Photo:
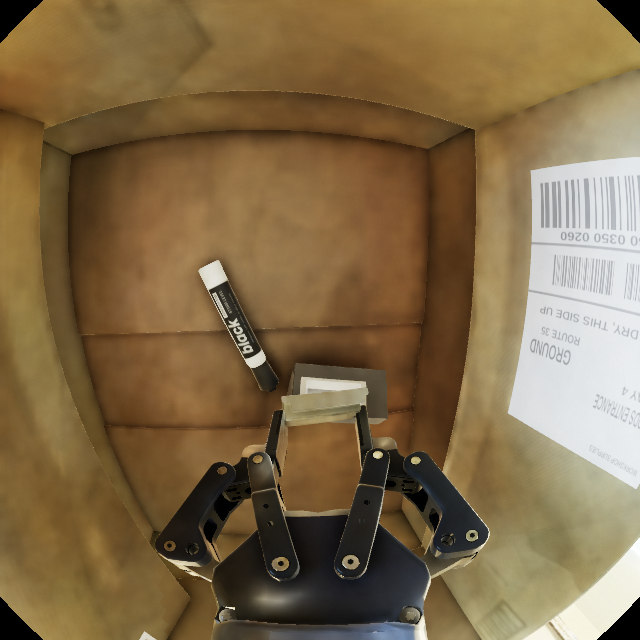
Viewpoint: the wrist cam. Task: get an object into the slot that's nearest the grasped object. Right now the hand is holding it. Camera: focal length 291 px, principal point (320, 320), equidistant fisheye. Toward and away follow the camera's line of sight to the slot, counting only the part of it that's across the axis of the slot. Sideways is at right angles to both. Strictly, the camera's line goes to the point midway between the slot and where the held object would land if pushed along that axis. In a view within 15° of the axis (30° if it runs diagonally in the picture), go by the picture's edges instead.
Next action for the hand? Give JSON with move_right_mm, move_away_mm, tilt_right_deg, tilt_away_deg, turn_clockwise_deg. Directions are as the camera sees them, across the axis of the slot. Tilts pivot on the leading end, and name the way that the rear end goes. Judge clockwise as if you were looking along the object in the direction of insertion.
{"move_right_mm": 5.8, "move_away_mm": 25.9, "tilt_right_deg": -10, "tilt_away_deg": 12, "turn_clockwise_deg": 11}
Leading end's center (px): (316, 408)
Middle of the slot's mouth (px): (333, 394)
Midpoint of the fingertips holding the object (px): (320, 416)
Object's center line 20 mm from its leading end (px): (321, 409)
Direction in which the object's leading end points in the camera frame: [-0.17, 0.26, 0.95]
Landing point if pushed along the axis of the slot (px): (311, 418)
